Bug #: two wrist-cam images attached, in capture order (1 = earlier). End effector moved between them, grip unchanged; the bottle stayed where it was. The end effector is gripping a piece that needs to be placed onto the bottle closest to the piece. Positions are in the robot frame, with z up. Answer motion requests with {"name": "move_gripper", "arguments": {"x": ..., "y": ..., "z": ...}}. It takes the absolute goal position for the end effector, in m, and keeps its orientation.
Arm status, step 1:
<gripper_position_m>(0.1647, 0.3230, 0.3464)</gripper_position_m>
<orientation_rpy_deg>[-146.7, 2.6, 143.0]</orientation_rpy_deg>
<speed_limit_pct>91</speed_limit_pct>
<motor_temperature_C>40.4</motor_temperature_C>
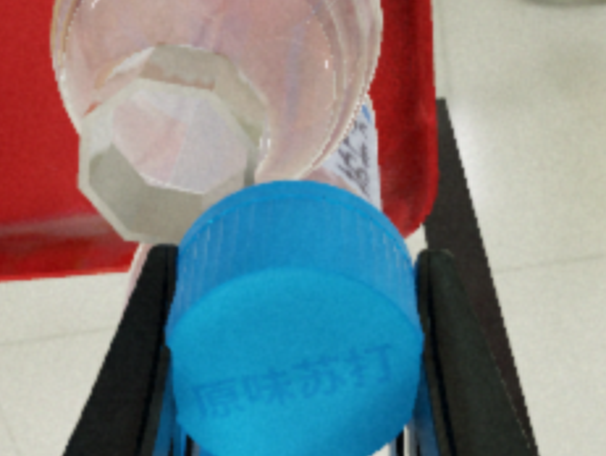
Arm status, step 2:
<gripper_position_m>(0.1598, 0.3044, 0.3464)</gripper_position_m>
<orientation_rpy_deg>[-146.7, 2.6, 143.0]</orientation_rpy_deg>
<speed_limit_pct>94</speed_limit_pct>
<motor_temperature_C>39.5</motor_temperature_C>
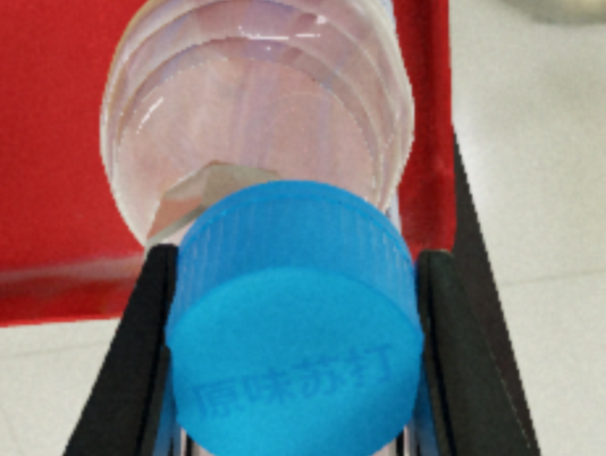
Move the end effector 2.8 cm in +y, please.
{"name": "move_gripper", "arguments": {"x": 0.1598, "y": 0.3324, "z": 0.3464}}
